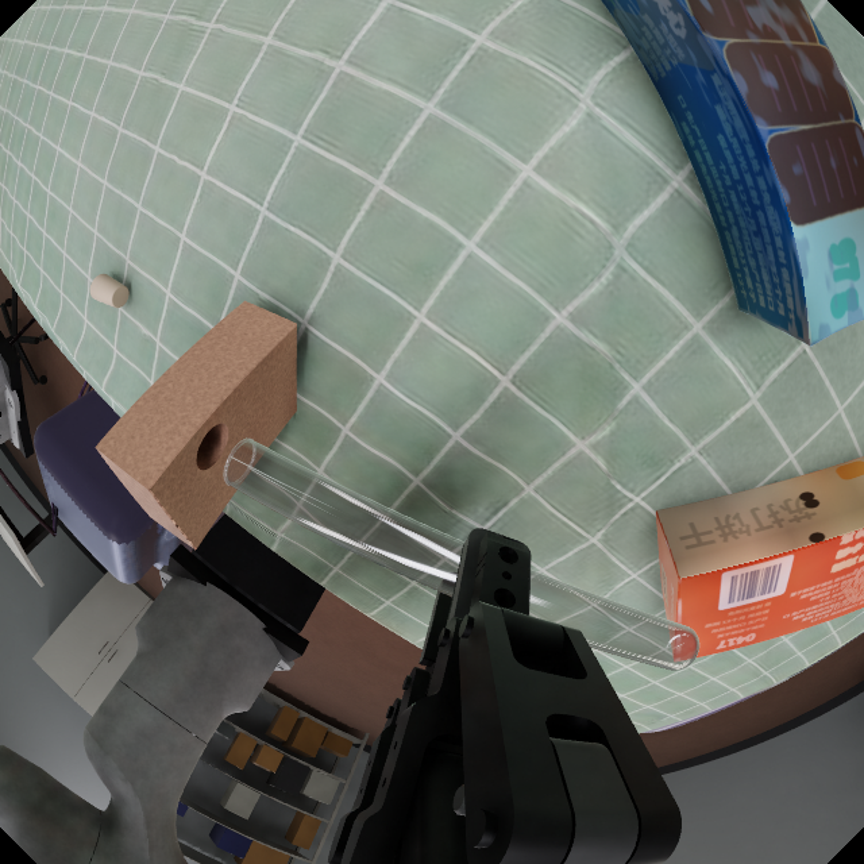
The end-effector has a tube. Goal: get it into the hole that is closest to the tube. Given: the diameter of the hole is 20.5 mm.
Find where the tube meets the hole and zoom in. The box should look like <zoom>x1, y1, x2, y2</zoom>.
<zoom>170, 330, 490, 650</zoom>
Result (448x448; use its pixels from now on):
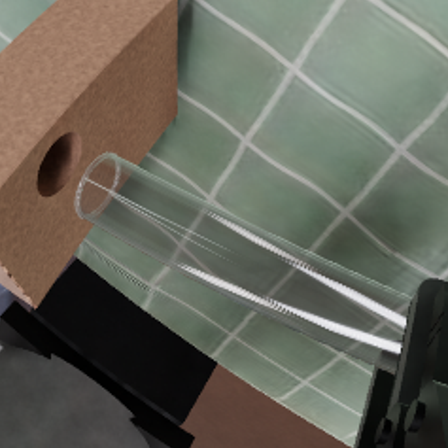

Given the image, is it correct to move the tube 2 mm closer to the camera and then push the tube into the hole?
Not yet. That move goes the wrong way. Tilt the tube's rear end 4° farther from the camera, pivoting on its leading end. Move the tube 2 mm farther from the camera. Then push it straight in.
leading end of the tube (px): [96, 184]
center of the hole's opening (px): [60, 164]
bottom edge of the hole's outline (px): [42, 196]
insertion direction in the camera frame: [-0.90, -0.44, 0.02]
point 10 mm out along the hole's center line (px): [86, 181]
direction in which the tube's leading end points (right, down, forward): [-0.91, -0.40, 0.08]

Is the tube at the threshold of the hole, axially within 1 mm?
no
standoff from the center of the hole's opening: 14 mm
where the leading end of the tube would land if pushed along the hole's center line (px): [58, 162]
